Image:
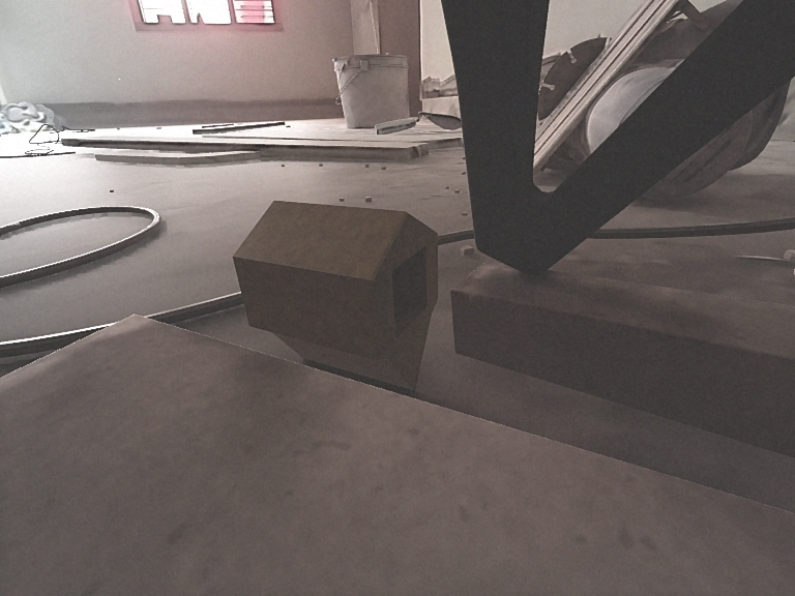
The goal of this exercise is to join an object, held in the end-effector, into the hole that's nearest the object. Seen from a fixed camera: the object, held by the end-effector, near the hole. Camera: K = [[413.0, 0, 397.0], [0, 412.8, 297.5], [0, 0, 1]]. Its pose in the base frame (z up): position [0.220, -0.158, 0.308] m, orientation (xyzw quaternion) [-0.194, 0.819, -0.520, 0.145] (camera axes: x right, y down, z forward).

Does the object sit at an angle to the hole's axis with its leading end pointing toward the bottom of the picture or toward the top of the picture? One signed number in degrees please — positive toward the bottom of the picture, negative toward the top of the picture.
-2
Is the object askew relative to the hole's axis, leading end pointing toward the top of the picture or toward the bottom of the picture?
up
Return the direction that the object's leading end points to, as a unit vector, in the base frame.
[0.98, -0.19, -0.05]
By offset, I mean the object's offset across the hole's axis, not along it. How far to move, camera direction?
3.0 mm toward the camera.
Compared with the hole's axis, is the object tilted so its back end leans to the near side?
yes
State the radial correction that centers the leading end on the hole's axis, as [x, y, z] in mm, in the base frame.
[0.0, 2.3, 2.2]
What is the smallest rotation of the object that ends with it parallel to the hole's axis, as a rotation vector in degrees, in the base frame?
[0, -3, 11]
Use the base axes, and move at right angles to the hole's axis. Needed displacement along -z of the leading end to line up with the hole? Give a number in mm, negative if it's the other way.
-2.2
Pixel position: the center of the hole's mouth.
(411, 290)
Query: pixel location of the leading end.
(469, 305)
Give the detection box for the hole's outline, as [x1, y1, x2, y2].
[391, 245, 427, 339]
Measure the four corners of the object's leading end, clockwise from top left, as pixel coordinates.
(447, 288), (485, 260), (487, 319), (452, 353)
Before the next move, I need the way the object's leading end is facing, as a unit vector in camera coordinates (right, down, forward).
[-0.78, -0.19, 0.60]
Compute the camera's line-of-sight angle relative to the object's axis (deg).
63°
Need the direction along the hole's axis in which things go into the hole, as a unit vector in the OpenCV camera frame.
[-0.88, -0.17, 0.44]
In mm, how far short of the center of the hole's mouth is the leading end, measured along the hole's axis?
13.2 mm
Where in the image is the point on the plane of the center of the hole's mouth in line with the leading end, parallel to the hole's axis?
(415, 295)
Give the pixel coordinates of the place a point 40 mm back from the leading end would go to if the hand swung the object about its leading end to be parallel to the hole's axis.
(685, 344)
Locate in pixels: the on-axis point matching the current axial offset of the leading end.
(466, 300)
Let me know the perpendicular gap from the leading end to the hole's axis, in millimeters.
3.2 mm
